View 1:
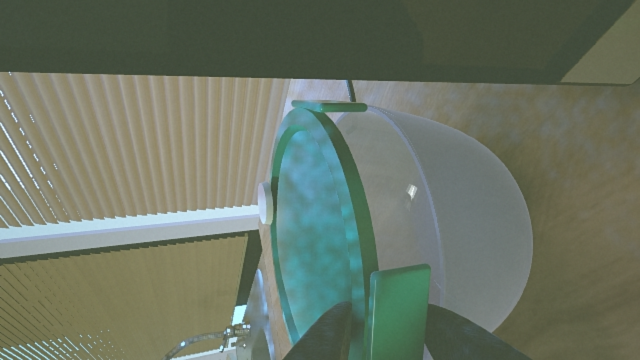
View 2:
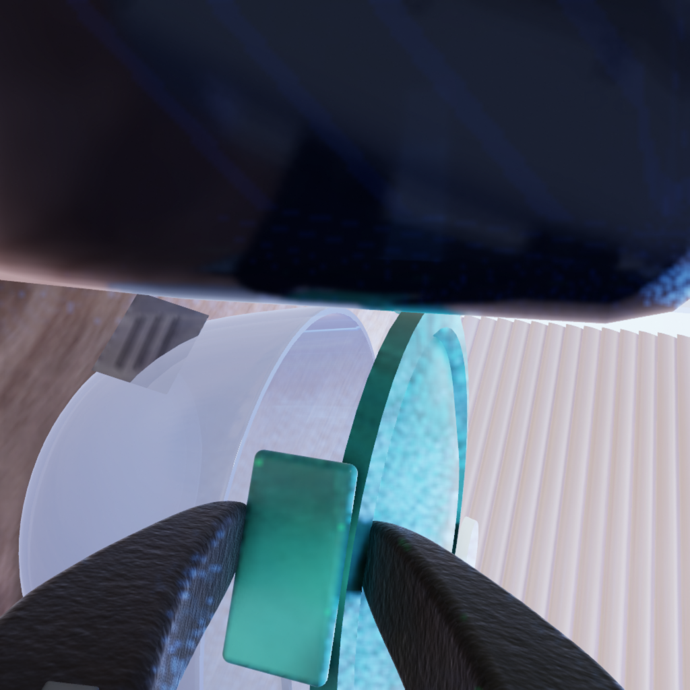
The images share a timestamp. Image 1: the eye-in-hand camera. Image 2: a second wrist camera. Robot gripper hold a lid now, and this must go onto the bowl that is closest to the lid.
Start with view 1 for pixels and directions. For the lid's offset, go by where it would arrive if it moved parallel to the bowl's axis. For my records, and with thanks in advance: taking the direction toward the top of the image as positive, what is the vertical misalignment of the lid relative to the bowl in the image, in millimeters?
-0.8 mm

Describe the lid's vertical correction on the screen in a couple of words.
Move it up

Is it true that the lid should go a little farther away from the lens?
No
